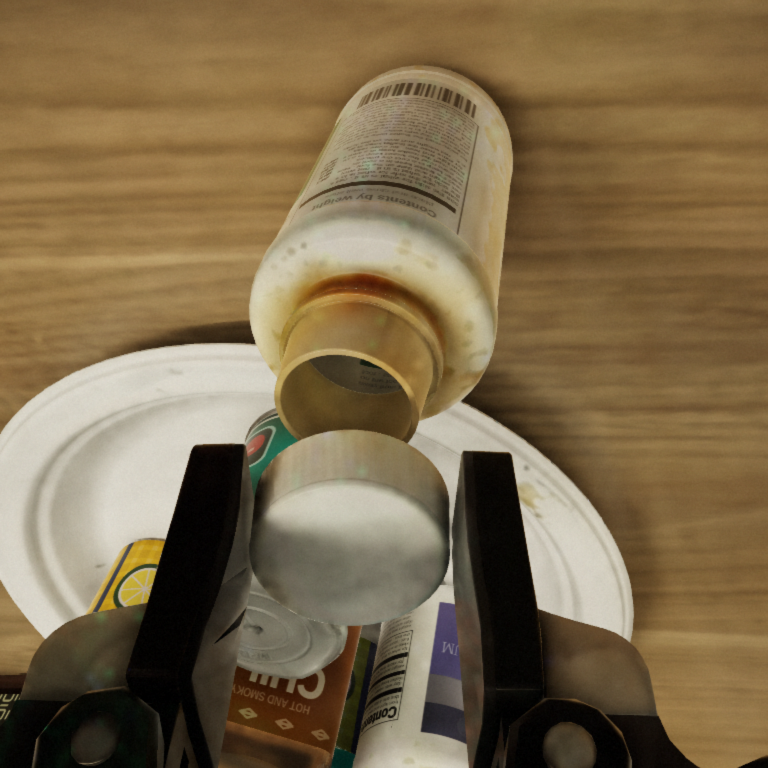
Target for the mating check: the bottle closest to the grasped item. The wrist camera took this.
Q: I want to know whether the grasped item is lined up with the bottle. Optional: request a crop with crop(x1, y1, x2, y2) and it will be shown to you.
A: crop(120, 260, 540, 680)
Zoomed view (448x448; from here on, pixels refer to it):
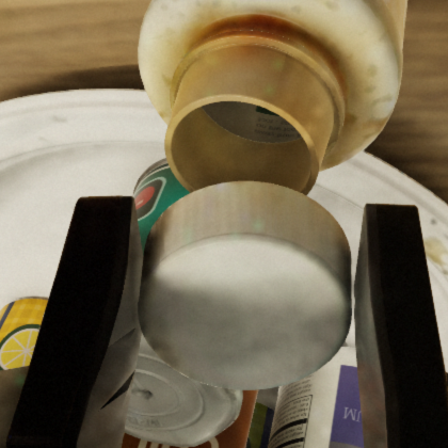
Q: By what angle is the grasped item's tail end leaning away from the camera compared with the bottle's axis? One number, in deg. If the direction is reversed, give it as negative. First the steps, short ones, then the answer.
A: If it were straight, the grasped item would be seen about 48° from end-on
It's seen about 41° from end-on
Its tail end leans 48 - 41 = 7° closer to the camera, so its leading end points farther from the camera
So: -7
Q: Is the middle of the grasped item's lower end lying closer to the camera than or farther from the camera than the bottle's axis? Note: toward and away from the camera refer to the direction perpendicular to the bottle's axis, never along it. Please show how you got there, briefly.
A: Leading end at (247, 260), bottle at (240, 158)
Gap along the axis ≈ 12.2 mm
Pushed straight on, it lands at (264, 200)
Its miss has a component of 33.2 px farther from the camera
Scale that way ≈ 5.11 px/mm
Offset = 33.2 / 5.11 = 6.5 mm
So: farther
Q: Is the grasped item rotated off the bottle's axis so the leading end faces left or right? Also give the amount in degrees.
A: left, 8 degrees
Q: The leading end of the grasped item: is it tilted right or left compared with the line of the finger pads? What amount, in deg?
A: left, 1 degree
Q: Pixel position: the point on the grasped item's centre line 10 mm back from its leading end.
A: (245, 313)
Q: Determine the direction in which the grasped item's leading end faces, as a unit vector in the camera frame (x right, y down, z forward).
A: [0.00, -0.54, 0.84]
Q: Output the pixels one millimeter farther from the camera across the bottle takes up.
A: 5.3
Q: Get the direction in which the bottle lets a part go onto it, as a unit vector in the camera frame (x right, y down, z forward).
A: [0.17, -0.62, 0.77]
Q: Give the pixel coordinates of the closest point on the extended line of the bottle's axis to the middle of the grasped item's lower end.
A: (222, 218)
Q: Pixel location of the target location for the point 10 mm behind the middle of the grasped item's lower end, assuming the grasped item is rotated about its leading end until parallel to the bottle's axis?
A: (232, 318)
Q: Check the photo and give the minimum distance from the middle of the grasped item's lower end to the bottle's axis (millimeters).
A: 8.1 mm
